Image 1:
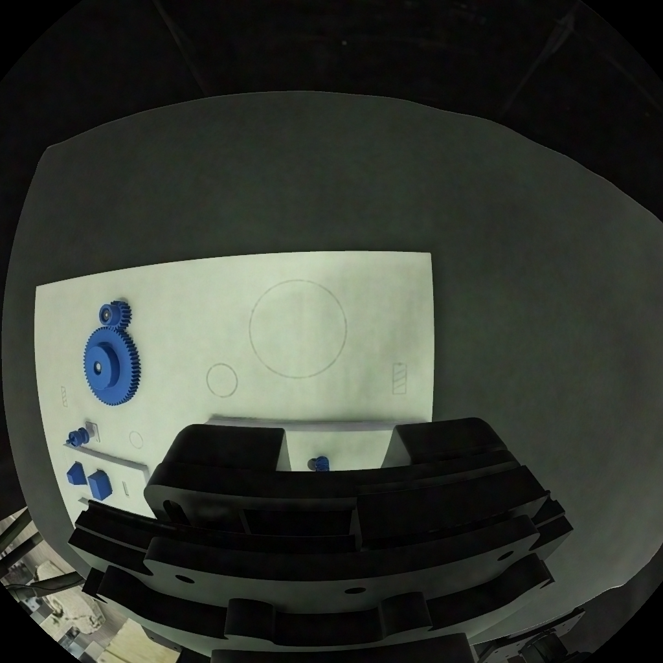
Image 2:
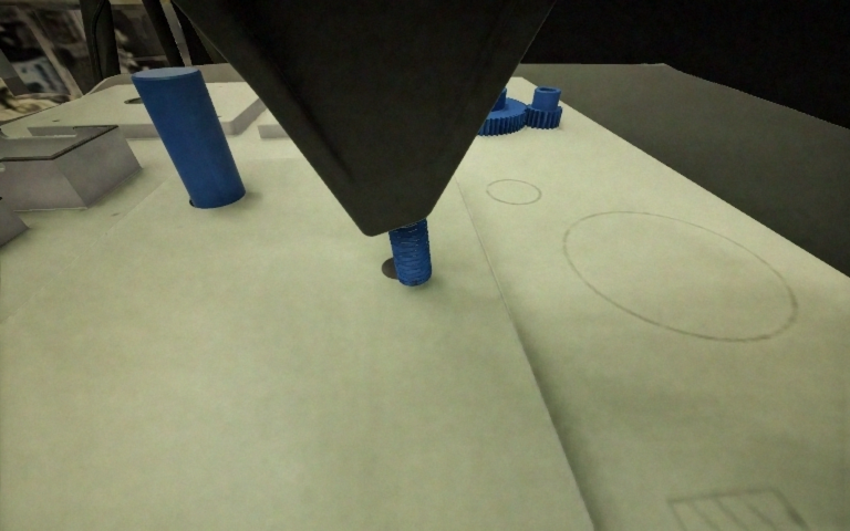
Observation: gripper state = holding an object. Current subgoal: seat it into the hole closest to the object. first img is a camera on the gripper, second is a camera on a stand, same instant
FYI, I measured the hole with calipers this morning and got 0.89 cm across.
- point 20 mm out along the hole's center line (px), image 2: (395, 193)
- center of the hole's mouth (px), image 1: (314, 464)
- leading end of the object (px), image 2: (414, 273)
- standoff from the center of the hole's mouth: 1.5 mm
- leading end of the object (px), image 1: (321, 461)
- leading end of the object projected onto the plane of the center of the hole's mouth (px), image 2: (414, 278)
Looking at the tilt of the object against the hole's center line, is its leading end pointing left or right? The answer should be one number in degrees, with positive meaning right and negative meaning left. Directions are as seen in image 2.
5
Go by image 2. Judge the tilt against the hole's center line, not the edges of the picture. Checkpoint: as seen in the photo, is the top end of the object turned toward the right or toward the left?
left
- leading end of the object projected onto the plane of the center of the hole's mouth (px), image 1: (322, 460)
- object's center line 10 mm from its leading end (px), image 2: (409, 241)
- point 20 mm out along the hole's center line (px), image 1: (311, 480)
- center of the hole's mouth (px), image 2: (399, 266)
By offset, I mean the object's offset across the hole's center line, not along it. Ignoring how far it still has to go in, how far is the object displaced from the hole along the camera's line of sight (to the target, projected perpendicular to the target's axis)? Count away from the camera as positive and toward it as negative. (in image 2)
-4.6 mm
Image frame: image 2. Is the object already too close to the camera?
Yes
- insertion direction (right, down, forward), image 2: [0.00, 0.77, 0.63]
